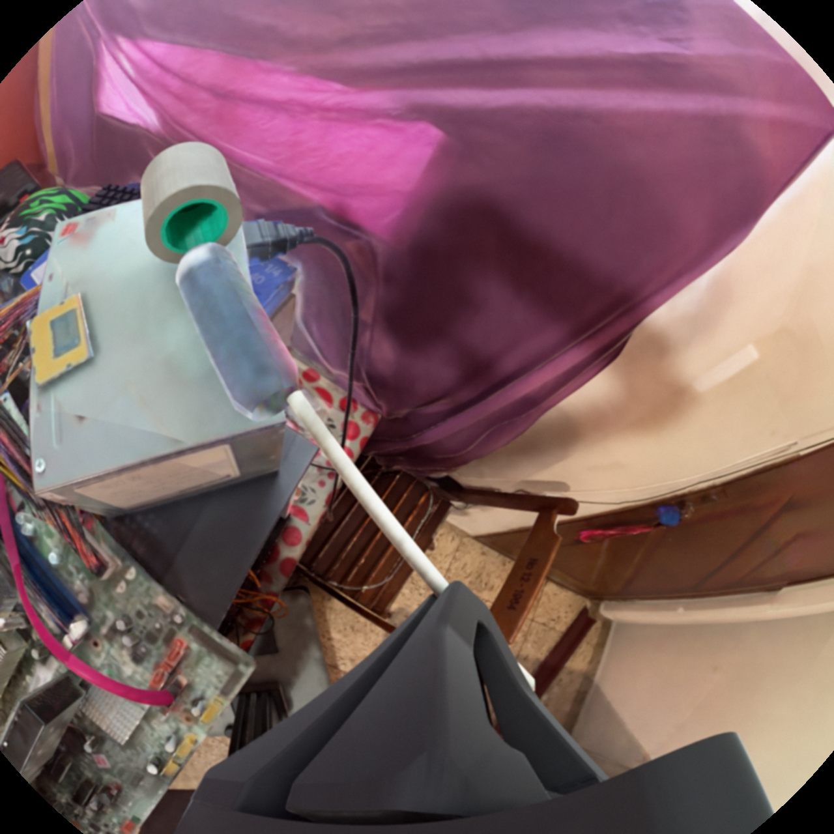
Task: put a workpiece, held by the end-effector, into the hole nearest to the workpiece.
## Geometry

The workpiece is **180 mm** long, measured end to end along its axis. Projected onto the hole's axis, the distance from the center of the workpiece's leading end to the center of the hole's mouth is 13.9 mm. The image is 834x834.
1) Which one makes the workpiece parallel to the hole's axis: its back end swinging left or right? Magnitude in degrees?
left, 8°

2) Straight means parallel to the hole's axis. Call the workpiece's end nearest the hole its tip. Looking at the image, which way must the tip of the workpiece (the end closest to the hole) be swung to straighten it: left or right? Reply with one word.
right

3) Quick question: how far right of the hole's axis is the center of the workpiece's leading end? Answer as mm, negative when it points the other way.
-0.9

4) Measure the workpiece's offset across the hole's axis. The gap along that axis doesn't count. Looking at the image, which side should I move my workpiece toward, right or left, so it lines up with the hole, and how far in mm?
Right, 0.9 mm

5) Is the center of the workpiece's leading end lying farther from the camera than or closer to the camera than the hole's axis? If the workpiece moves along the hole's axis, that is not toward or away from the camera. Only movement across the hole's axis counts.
farther

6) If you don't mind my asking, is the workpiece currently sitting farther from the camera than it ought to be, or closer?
farther
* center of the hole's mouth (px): (194, 227)
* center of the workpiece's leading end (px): (200, 261)
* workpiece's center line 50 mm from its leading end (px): (258, 365)
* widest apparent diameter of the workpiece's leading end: 52 px
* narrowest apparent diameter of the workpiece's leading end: 34 px
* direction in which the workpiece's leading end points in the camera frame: [-0.59, -0.80, 0.11]
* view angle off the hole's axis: 40°
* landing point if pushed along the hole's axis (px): (194, 237)
